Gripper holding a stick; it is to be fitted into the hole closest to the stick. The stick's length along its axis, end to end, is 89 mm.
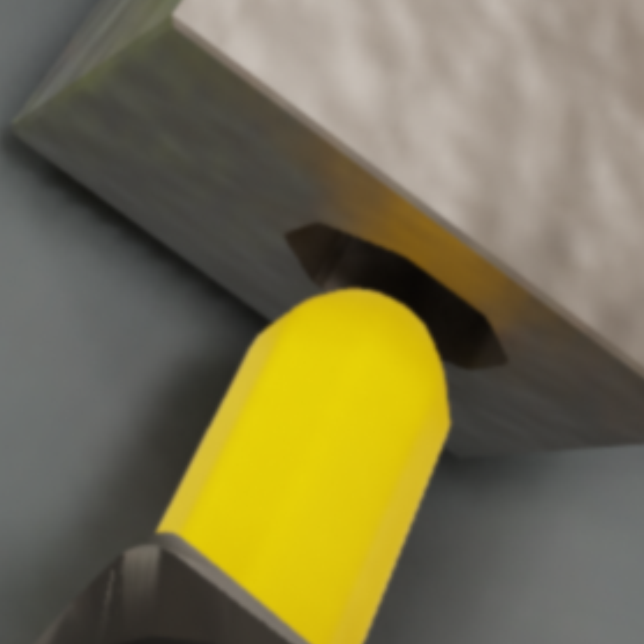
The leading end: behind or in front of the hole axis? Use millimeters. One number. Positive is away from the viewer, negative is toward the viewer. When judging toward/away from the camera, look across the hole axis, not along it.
1.9
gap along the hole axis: 2.9 mm
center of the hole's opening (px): (395, 298)
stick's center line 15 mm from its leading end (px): (315, 461)
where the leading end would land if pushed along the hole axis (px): (391, 303)

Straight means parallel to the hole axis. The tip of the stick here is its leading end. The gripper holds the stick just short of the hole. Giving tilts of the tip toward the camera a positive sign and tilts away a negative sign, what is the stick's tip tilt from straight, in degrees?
-21°
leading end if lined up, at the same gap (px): (379, 325)
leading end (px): (375, 330)
